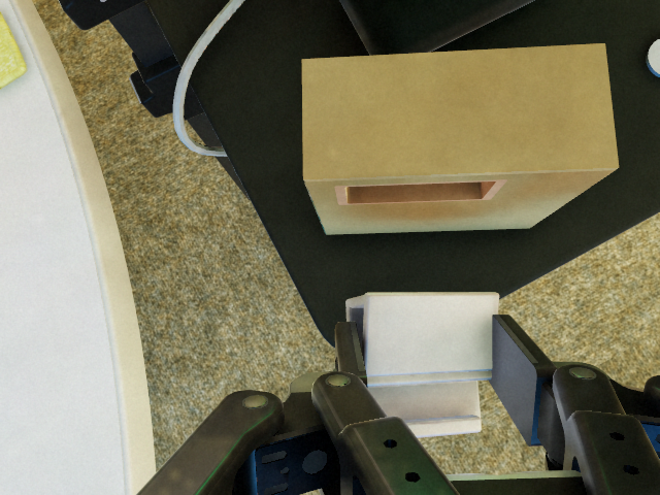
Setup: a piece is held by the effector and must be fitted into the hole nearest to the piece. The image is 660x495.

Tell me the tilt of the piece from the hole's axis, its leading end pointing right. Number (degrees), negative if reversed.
-1
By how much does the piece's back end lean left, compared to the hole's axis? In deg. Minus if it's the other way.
-1
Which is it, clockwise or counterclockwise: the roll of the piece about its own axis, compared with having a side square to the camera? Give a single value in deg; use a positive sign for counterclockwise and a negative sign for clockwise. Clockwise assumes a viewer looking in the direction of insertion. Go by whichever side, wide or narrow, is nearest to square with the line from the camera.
-27
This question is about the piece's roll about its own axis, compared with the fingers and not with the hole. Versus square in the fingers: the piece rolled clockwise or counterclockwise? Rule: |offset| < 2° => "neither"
clockwise
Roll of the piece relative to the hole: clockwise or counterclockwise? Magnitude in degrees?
21° clockwise
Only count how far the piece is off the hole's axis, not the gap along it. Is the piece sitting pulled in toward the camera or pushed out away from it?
Pushed out away from the camera, 3.9 mm.
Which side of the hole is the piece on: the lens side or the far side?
the far side
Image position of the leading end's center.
(421, 294)
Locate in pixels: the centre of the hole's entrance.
(416, 193)
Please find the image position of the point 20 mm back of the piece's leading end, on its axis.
(425, 361)
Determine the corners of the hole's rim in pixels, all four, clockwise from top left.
(344, 186), (496, 181), (482, 199), (347, 203)
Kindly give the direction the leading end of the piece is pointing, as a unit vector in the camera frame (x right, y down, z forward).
[-0.03, -0.98, 0.17]
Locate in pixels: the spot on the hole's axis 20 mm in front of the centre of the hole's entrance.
(419, 257)
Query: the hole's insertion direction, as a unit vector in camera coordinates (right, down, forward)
[-0.02, -0.99, 0.17]
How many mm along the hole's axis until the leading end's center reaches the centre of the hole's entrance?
31.0 mm
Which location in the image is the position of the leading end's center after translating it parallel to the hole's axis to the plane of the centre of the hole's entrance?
(416, 196)
